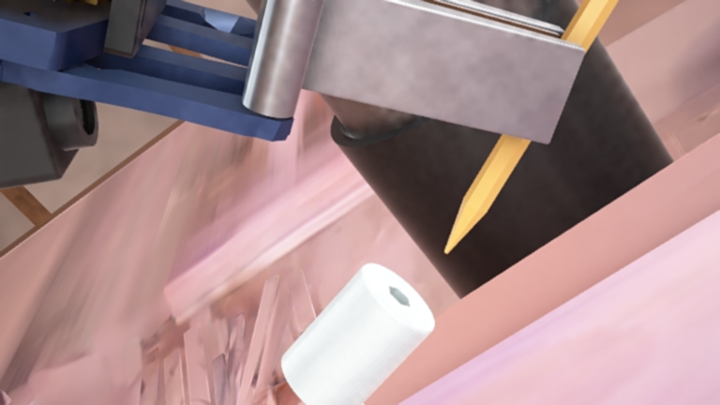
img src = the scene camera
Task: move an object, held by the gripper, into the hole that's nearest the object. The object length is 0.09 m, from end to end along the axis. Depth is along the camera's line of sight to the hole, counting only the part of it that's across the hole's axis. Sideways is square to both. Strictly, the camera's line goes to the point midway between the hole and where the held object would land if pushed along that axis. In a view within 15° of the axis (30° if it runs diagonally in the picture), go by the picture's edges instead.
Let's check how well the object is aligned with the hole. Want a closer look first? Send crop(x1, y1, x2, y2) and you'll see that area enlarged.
crop(350, 170, 550, 370)
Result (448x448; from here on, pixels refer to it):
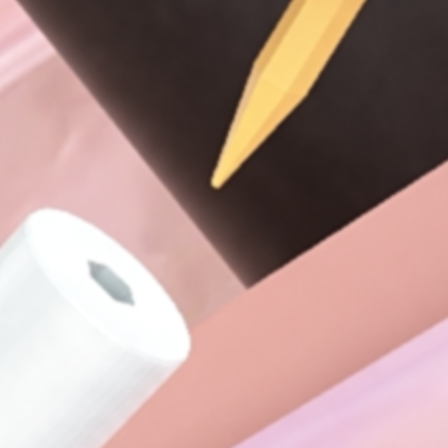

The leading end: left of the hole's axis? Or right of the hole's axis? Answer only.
Right

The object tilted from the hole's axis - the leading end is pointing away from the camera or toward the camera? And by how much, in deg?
Away, 5 degrees

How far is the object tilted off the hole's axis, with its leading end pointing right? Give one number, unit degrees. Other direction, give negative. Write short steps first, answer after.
Leading end at [214, 185]
20 mm back along its center line: [308, 32]
If it were straight, that would be at [339, 51]
The difference has a component of 35.3 px left
At about 9.59 px/mm, that's 35.3 / 9.59 = 3.7 mm
Its tail end leans asin(3.7 / 20) = 11° that way, so its leading end points right
So: 11

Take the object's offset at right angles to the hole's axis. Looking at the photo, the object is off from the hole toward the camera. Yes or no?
Yes

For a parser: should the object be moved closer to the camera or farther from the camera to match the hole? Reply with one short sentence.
It should be moved farther from the camera.
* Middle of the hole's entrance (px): [111, 282]
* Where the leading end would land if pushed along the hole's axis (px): [112, 295]
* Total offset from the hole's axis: 2.8 mm
